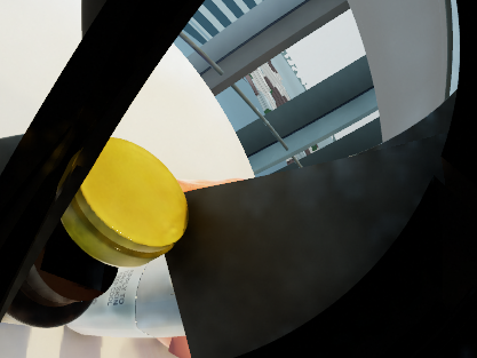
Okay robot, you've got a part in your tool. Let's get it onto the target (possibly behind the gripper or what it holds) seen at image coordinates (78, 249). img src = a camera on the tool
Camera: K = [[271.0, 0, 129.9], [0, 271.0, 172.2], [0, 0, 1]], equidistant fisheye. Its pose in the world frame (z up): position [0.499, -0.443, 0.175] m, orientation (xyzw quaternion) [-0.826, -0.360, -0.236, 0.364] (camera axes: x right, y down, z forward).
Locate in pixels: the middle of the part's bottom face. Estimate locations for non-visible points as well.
(115,209)
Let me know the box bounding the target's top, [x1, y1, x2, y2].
[30, 201, 119, 301]
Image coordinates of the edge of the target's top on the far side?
(112,231)
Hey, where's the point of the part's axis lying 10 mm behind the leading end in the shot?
(131,192)
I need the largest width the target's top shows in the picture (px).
103 px
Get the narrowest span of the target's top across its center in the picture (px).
84 px
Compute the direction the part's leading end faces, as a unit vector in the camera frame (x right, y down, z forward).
[-0.53, 0.60, 0.60]
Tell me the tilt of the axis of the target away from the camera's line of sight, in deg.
34 degrees
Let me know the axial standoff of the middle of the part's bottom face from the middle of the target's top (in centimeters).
0.7 cm
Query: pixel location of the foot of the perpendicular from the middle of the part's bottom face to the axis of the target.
(91,243)
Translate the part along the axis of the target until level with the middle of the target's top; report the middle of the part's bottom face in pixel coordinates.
(102,217)
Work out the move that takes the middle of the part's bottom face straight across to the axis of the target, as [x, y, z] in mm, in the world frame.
[1.0, -15.8, 0.0]
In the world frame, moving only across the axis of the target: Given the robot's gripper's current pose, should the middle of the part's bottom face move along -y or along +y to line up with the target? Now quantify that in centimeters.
-y, 1.6 cm
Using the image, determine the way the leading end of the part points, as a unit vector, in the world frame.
[0.21, -0.05, -0.98]
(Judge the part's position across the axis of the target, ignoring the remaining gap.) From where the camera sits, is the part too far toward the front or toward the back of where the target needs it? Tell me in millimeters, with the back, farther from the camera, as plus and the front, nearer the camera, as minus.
+15 mm
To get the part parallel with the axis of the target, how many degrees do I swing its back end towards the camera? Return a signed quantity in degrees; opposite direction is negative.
-1
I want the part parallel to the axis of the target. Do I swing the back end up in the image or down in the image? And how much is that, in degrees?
down, 12 degrees
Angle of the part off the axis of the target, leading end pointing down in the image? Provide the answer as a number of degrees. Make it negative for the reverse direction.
12
